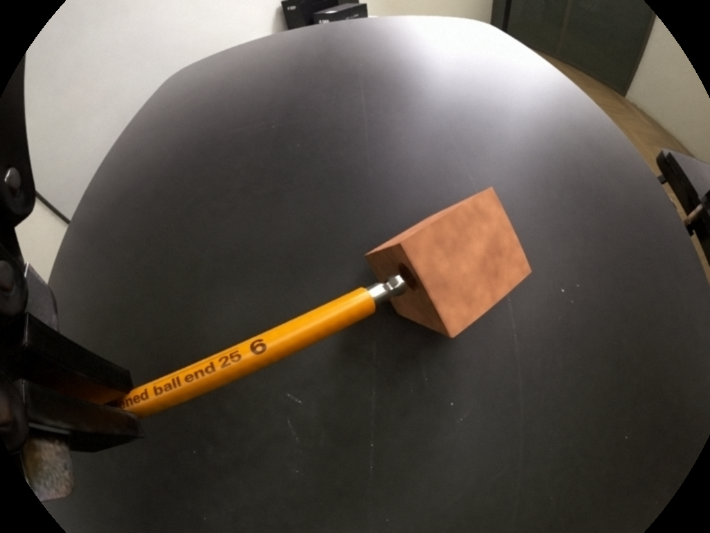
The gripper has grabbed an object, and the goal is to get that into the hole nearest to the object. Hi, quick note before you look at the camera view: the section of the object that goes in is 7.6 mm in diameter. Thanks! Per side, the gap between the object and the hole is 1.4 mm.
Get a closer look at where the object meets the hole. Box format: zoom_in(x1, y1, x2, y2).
zoom_in(290, 230, 420, 360)
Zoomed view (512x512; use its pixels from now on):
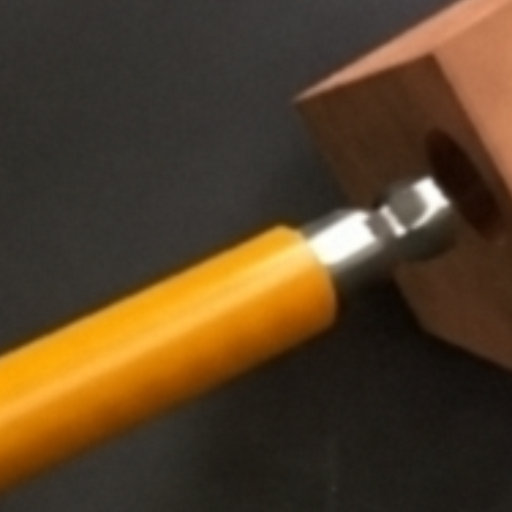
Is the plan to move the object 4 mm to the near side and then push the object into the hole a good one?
Not yet. That move goes the wrong way. Tilt the object's back end 5° toward the bottom of the picture and 14° to the far side, pivoting on its leading end. Move the object 4 mm to the far side. Then slide it straight in.
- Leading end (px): [441, 206]
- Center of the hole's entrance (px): [464, 186]
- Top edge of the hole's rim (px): [426, 128]
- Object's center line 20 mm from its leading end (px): [198, 328]
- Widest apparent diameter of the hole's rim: 138 px
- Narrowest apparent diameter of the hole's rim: 40 px
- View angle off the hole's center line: 73°
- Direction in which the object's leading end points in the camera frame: [0.85, -0.37, 0.36]
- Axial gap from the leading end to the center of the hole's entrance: 3 mm
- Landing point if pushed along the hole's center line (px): [478, 182]
